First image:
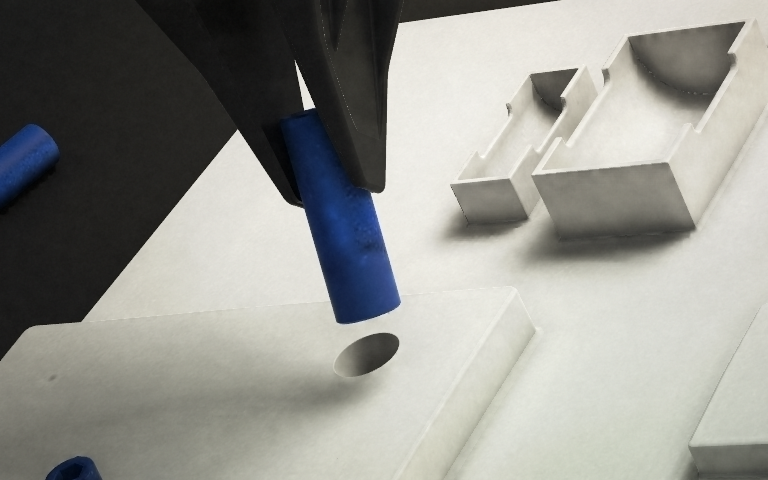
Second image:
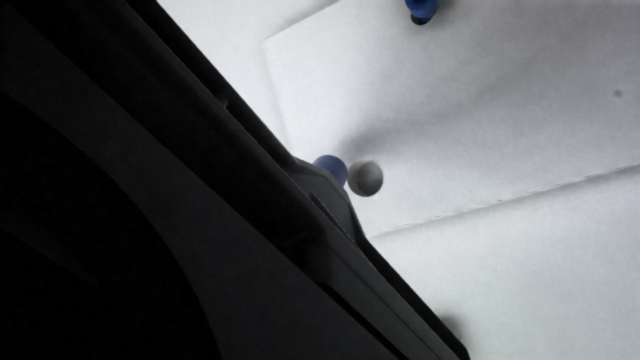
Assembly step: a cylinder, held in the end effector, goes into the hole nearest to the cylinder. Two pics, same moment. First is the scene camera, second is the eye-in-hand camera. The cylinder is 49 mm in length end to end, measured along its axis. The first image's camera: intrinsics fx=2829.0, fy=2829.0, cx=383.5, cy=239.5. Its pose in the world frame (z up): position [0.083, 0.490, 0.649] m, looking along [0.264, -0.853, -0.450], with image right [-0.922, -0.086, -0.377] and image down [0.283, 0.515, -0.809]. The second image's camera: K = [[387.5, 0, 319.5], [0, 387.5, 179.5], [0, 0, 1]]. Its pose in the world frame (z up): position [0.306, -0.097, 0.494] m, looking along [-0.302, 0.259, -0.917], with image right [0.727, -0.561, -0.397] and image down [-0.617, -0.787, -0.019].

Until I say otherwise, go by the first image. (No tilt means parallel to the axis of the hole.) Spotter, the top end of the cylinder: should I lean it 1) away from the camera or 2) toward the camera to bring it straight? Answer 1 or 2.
2
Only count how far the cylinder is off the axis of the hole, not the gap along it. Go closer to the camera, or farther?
Farther.
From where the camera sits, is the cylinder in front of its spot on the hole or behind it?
in front
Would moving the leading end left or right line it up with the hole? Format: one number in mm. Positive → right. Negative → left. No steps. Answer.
-4.7
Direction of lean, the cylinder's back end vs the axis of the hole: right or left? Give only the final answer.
right
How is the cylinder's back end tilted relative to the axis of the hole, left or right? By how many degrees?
right, 9 deg
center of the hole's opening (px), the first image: [366, 354]
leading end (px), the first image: [369, 314]
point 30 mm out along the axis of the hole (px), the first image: [316, 251]
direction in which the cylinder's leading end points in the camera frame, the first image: [0.27, 0.96, 0.12]
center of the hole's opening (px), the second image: [364, 177]
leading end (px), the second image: [328, 172]
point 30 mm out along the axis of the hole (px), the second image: [341, 175]
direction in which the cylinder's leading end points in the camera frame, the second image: [0.20, -0.30, 0.93]
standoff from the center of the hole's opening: 14.6 mm
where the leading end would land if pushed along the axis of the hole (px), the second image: [341, 173]
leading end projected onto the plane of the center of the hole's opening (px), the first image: [393, 364]
